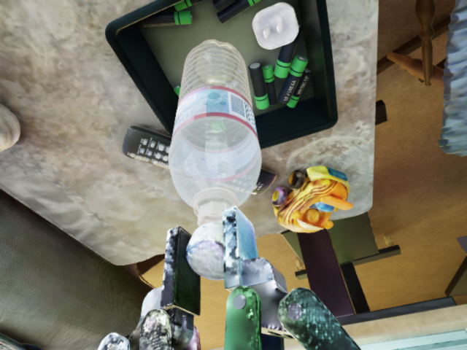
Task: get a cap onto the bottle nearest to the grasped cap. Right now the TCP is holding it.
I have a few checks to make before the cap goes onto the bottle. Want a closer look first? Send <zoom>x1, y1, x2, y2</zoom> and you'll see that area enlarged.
<zoom>160, 150, 310, 300</zoom>
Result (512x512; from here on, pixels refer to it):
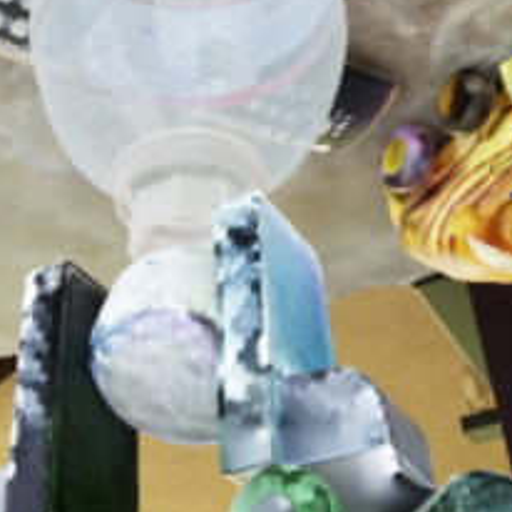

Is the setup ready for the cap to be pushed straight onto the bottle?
No. Swing the cap's tail end 13 degrees to the right and 24 degrees further from the camera, pivoting on its leading end. Shift the cap 13.4 mm further from the camera. Then push it straight on.

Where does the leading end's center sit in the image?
(196, 326)

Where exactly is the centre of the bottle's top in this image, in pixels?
(190, 248)

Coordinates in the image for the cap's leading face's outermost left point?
(107, 316)

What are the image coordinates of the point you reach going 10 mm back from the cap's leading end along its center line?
(180, 370)

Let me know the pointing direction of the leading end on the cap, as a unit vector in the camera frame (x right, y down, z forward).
[0.16, -0.37, 0.91]

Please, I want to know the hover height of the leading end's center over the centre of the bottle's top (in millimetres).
22.5

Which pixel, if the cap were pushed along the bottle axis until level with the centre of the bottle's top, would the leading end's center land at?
(194, 200)

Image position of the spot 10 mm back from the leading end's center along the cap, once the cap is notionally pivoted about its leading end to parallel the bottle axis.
(196, 391)
